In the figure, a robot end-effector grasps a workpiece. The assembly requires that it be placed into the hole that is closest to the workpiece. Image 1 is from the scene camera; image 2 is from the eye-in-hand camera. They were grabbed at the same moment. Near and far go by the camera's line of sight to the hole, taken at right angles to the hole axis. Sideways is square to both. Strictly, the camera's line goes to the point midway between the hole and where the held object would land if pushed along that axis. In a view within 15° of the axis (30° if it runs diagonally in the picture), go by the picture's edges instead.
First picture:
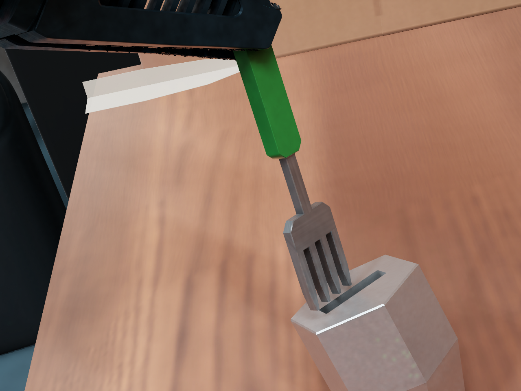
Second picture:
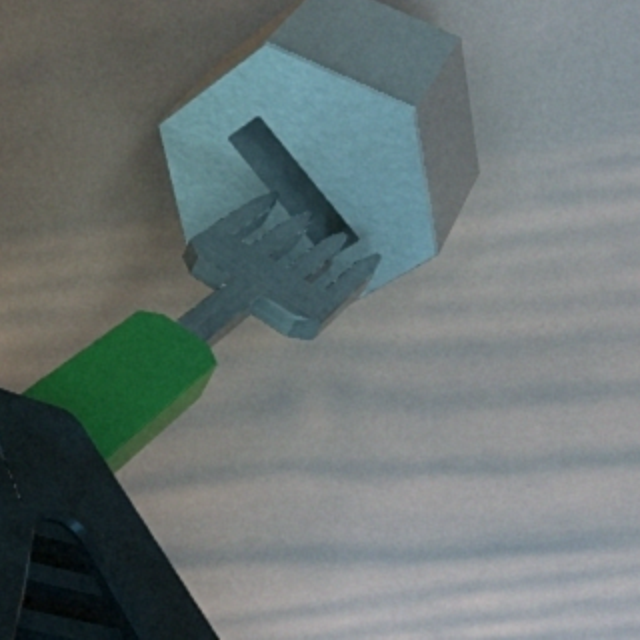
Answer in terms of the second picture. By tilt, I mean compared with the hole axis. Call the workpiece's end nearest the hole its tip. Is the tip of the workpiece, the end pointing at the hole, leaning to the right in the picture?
Yes
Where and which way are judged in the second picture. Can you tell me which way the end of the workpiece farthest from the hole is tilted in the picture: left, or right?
Left
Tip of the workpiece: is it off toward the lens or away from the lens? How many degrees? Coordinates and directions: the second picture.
Away from the lens, 7°
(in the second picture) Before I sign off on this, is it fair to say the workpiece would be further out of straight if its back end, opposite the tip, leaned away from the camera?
No
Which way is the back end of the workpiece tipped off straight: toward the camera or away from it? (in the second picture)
The back end is tipped toward the camera.
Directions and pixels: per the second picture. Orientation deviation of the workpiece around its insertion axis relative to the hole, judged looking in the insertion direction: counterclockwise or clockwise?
counterclockwise
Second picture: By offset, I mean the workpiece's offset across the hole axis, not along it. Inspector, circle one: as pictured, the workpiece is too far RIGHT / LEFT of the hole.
Right
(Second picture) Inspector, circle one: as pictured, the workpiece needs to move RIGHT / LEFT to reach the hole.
Left
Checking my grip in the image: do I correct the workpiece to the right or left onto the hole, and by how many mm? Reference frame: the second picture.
Left, 7.7 mm
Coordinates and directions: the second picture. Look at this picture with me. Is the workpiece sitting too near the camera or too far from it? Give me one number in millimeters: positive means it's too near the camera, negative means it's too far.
-1.6 mm
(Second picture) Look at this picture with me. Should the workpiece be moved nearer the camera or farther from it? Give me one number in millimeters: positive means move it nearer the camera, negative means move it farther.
+1.6 mm
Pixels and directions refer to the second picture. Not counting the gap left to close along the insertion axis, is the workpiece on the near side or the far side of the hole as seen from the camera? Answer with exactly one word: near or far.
far
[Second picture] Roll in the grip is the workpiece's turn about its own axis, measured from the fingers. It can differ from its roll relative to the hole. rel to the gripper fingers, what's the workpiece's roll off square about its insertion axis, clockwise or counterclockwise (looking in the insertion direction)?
counterclockwise
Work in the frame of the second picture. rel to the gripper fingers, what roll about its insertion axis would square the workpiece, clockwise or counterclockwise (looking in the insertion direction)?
clockwise
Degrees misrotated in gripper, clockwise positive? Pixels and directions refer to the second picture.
-20°
